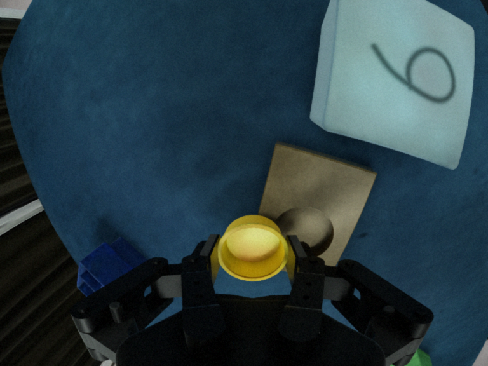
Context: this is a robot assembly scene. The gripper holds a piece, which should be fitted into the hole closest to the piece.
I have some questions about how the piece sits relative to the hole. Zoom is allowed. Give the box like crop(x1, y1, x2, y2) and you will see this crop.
crop(150, 136, 380, 366)
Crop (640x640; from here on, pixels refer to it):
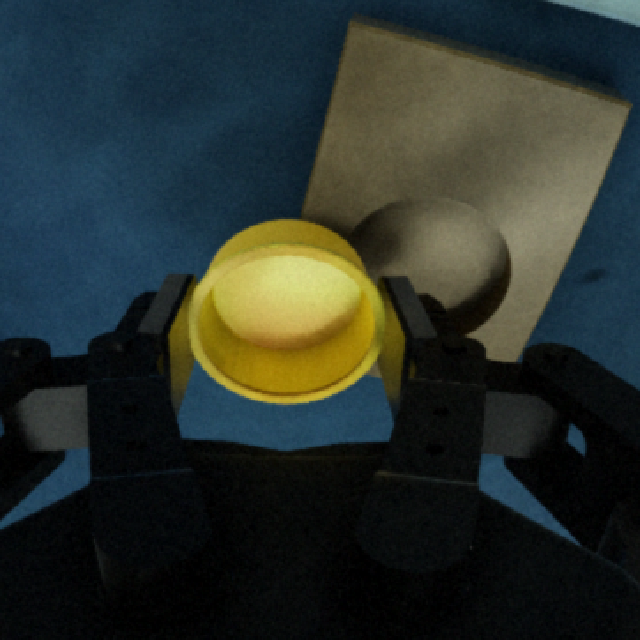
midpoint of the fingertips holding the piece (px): (287, 319)
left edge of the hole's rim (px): (338, 263)
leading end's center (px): (286, 289)
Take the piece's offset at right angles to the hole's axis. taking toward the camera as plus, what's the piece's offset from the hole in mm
-5 mm
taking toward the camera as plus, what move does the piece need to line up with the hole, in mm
+5 mm
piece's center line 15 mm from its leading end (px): (286, 322)
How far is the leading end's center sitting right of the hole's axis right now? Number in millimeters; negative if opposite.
-35
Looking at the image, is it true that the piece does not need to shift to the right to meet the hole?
No
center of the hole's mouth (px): (424, 276)
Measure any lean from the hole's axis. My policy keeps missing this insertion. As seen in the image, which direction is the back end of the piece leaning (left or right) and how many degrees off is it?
Right, 10 degrees
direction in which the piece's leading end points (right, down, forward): [0.04, -0.32, 0.95]
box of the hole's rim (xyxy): [337, 196, 511, 344]
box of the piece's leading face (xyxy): [206, 217, 367, 351]
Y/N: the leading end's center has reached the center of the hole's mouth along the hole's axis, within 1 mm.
no
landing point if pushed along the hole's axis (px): (292, 272)
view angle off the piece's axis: 33°
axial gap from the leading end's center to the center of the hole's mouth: 9 mm
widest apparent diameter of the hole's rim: 174 px
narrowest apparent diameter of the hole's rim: 148 px
